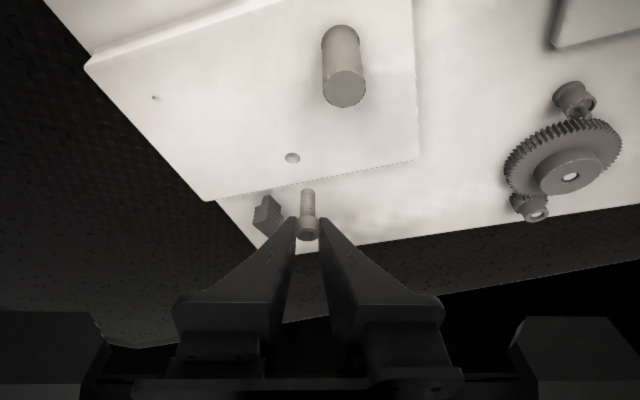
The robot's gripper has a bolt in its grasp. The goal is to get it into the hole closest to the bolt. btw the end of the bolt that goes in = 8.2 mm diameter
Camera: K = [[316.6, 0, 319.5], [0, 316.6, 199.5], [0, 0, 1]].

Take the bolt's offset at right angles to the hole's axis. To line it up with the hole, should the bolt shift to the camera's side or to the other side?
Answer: the camera's side

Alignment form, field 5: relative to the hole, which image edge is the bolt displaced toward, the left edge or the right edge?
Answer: Right edge

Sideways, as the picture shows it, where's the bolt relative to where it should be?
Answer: Too far right
